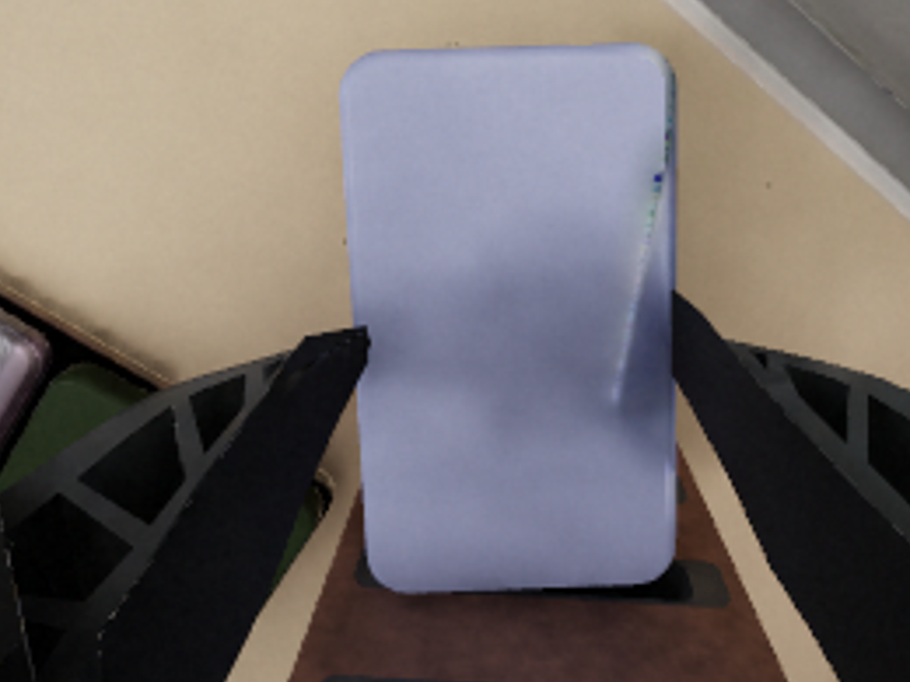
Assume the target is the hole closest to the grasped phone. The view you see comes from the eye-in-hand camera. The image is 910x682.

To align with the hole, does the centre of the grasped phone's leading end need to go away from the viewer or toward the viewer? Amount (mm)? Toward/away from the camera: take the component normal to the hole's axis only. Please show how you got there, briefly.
Leading end at [521, 578], hole at [541, 573]
Gap along the axis ≈ 2.3 mm
Pushed straight in, it lands at [521, 587]
Its miss has a component of 16.8 px toward the viewer
Scale that way ≈ 3.72 px/mm
Offset = 16.8 / 3.72 = 4.5 mm
Final answer: 4.5 mm away

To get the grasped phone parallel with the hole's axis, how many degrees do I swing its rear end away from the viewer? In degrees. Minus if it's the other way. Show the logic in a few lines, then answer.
If it were straight, the grasped phone would be seen about 47° from end-on
It's seen about 49° from end-on
Its rear end leans 49 - 47 = 2° away from the viewer, so its leading end points toward the viewer
Final answer: -2
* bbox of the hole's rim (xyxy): [391, 549, 692, 600]
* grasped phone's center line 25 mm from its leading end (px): [518, 471]
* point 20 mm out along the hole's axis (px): [547, 494]
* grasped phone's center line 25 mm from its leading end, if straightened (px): [529, 475]
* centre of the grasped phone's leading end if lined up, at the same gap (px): [542, 564]
